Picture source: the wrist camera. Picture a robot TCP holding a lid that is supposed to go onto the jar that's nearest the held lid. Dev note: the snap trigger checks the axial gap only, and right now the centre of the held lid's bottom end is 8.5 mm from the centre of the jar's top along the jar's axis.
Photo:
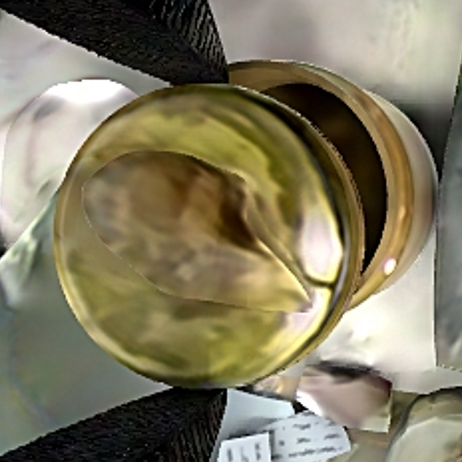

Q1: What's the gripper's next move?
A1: Swing the lid's rear end 6° down in the image, pivoting on its leading end. Move the lid 10 mm up in the image and 11 mm closer to the camera. Then slide it straight on.
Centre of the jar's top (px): [262, 197]
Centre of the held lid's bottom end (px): [219, 237]
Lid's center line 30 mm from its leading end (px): [158, 235]
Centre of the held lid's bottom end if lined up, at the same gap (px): [250, 197]
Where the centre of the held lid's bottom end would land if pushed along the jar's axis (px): [232, 235]
